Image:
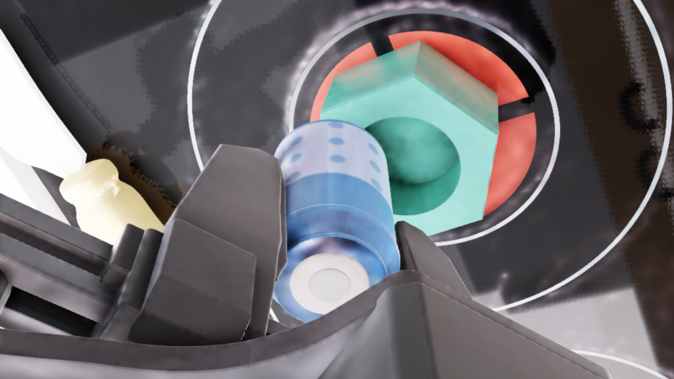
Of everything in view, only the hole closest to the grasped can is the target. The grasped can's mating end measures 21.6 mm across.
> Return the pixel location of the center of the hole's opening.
(403, 167)
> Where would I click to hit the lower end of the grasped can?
(329, 167)
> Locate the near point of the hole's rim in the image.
(416, 118)
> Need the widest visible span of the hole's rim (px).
114
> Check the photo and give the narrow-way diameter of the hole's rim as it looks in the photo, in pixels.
98
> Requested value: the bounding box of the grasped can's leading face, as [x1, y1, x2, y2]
[272, 116, 386, 215]
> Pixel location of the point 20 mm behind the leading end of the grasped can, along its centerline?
(329, 229)
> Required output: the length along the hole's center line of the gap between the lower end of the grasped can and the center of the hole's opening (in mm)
14.0
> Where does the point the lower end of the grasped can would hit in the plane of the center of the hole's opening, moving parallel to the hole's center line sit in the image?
(340, 133)
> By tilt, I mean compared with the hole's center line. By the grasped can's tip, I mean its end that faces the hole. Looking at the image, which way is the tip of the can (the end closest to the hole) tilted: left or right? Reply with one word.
left
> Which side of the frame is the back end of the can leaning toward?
Right
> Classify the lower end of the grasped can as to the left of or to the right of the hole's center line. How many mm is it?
14.0 mm left
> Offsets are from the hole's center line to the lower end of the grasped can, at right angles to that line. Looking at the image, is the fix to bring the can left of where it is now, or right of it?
The fix is to bring it right.
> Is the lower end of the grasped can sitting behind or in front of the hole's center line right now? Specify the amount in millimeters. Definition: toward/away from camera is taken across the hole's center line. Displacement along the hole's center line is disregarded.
4.3 mm in front
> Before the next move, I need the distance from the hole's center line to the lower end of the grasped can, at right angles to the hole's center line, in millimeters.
14.6
